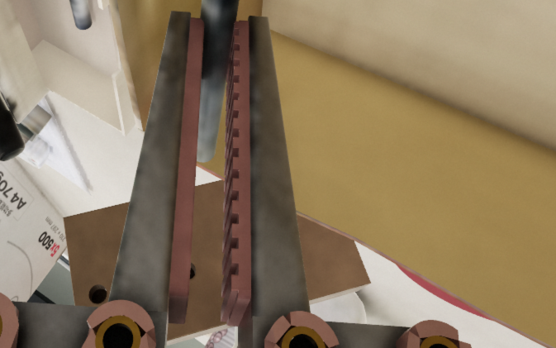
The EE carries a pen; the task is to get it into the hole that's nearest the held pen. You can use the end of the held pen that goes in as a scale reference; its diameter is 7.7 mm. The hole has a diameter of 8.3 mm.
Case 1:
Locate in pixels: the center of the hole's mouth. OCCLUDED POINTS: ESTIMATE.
(187, 270)
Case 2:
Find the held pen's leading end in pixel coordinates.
(202, 152)
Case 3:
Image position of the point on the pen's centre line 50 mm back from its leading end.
(215, 43)
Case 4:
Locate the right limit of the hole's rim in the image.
(195, 270)
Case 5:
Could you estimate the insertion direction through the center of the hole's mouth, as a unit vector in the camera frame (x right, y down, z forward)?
[-0.04, 0.53, 0.85]
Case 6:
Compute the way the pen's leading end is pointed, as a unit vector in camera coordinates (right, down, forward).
[-0.05, 0.63, 0.77]
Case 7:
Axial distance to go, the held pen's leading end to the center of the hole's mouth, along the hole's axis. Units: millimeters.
Unclear from nearly end-on: about 104 to 134 mm. A side view would settle it.
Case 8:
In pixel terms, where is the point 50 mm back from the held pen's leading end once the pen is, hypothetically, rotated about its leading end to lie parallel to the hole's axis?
(213, 65)
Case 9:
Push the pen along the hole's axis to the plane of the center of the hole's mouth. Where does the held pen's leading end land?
(188, 251)
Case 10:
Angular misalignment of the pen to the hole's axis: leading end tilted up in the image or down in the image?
Down
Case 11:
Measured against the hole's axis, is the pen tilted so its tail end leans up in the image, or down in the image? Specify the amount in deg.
Up, 7°
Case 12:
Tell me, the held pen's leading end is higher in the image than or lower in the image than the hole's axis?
Higher
